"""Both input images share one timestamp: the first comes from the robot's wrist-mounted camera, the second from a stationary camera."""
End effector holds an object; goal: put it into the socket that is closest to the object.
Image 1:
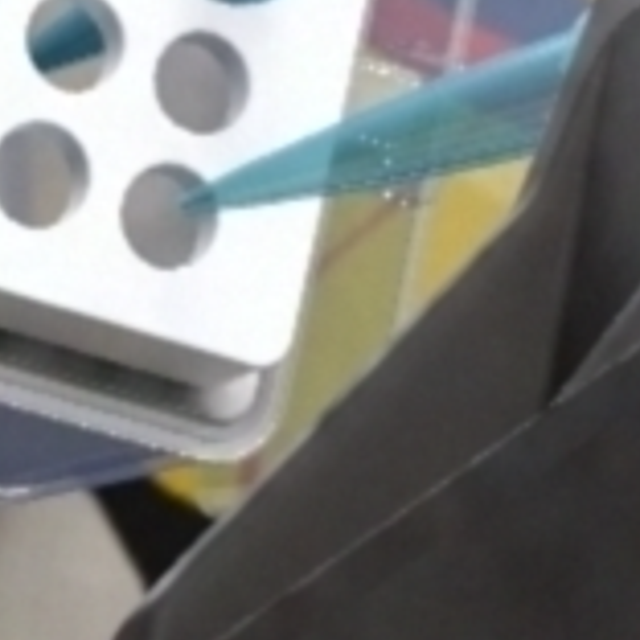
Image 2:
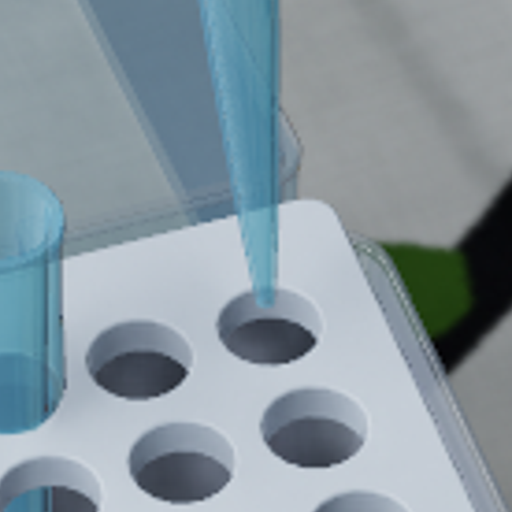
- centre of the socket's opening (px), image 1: [170, 217]
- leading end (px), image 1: [185, 204]
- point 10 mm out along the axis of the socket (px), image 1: [224, 193]
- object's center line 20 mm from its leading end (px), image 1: [334, 160]
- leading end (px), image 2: [265, 301]
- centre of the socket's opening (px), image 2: [270, 324]
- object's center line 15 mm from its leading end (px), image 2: [252, 150]
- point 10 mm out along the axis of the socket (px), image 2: [270, 237]
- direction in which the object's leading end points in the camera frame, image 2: [0.10, 0.72, 0.69]
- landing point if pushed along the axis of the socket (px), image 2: [266, 326]
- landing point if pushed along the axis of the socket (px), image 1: [170, 211]

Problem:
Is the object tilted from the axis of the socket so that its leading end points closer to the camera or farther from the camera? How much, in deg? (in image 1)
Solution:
7 degrees closer

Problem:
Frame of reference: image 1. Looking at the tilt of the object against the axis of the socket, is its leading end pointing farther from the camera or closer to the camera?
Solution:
closer

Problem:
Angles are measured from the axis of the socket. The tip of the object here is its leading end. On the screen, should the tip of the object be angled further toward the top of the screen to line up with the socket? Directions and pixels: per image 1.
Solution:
No

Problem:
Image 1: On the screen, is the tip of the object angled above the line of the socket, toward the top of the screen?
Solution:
Yes

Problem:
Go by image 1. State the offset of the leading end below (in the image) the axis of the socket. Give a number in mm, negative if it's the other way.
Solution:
0
